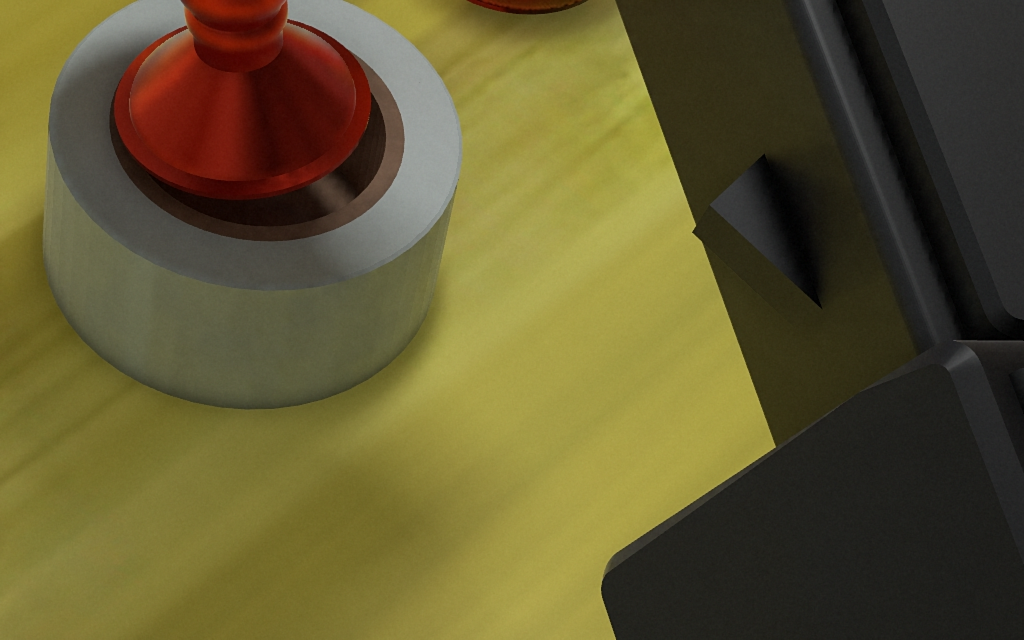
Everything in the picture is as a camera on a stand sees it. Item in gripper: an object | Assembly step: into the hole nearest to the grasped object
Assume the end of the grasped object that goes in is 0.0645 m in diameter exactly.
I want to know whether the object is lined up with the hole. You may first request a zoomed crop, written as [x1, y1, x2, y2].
[0, 0, 550, 550]
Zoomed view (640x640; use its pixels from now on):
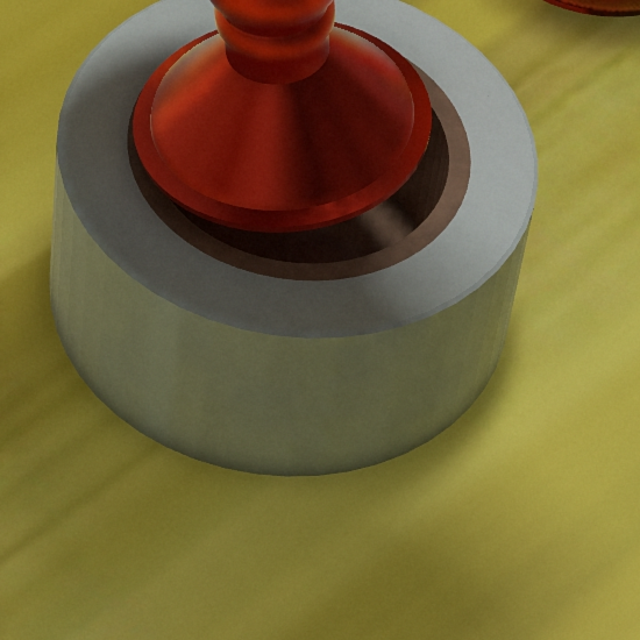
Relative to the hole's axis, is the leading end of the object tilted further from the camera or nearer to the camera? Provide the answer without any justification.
nearer
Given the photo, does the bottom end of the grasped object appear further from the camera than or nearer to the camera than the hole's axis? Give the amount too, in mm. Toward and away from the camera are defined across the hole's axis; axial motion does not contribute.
1 mm further
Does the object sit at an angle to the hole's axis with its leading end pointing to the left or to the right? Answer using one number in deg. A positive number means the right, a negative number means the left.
8.0
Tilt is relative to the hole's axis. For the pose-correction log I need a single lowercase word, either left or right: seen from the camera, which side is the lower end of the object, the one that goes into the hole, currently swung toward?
right
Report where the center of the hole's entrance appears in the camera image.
(300, 148)
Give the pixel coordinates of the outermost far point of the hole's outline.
(314, 40)
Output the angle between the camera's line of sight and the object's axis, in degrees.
45.3
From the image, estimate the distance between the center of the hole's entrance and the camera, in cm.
76.4 cm
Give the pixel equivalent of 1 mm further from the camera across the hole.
3.4
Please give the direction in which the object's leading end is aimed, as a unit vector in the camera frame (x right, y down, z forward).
[-0.02, 0.66, 0.75]
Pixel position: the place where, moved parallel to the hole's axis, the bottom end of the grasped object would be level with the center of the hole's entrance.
(281, 142)
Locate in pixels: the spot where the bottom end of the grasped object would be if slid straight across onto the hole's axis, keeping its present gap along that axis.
(302, 130)
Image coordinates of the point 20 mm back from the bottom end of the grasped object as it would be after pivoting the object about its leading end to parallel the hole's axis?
(291, 62)
